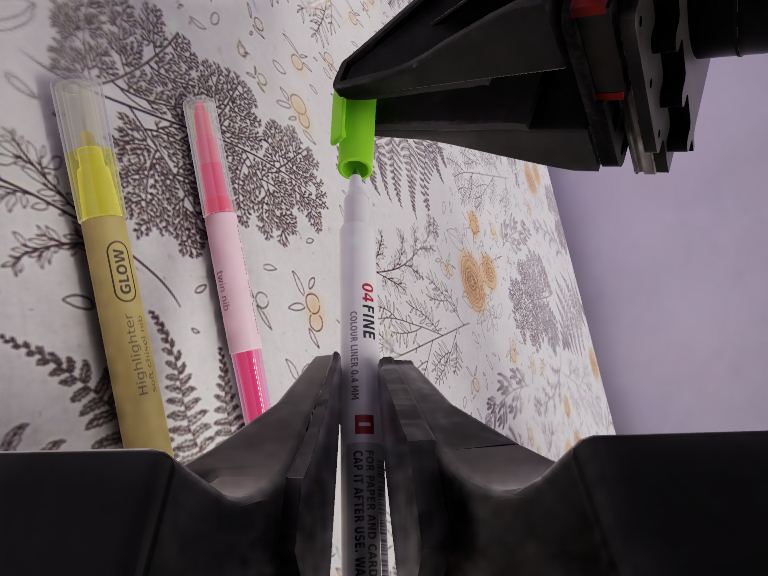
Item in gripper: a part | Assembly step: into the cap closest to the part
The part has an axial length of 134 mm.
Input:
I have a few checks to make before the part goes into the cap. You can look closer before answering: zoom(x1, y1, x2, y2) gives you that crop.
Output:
zoom(300, 120, 420, 240)
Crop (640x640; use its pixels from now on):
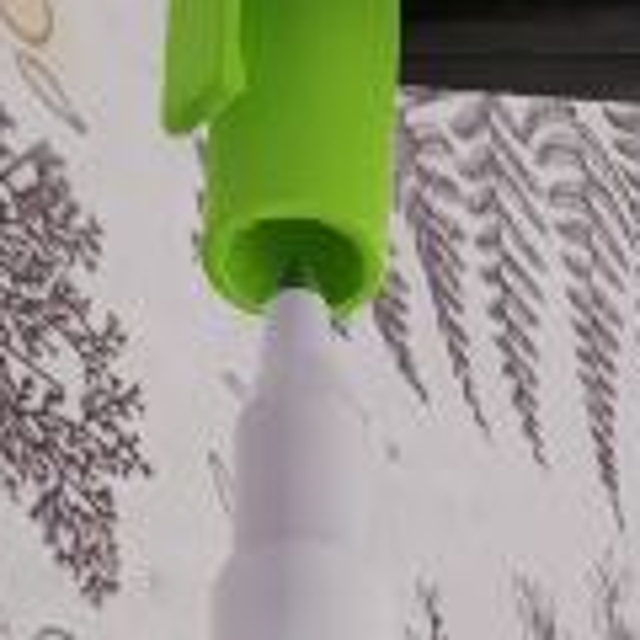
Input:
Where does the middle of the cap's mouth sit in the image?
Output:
(293, 264)
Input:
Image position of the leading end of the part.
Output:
(295, 259)
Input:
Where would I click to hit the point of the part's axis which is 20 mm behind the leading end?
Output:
(302, 541)
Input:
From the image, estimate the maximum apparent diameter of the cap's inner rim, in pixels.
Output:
141 px
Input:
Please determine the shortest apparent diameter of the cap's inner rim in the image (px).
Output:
91 px
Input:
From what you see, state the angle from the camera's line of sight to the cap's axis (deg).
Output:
50°
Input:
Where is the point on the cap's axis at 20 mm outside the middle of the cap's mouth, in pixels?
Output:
(275, 541)
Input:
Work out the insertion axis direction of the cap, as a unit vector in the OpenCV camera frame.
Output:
[0.03, -0.88, 0.48]
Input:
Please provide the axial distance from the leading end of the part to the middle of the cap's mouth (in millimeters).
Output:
3 mm
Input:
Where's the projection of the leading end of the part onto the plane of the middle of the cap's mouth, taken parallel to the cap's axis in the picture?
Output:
(298, 217)
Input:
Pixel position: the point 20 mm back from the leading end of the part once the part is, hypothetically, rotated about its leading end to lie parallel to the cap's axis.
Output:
(277, 543)
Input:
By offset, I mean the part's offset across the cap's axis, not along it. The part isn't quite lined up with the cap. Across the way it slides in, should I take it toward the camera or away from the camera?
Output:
away
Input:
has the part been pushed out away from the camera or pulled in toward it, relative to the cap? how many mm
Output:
pulled in toward the camera, 4 mm
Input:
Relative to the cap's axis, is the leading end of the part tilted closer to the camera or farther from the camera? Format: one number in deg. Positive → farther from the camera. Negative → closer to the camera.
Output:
1
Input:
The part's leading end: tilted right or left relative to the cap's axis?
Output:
left
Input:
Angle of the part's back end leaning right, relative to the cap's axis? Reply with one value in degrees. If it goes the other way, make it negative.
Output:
4
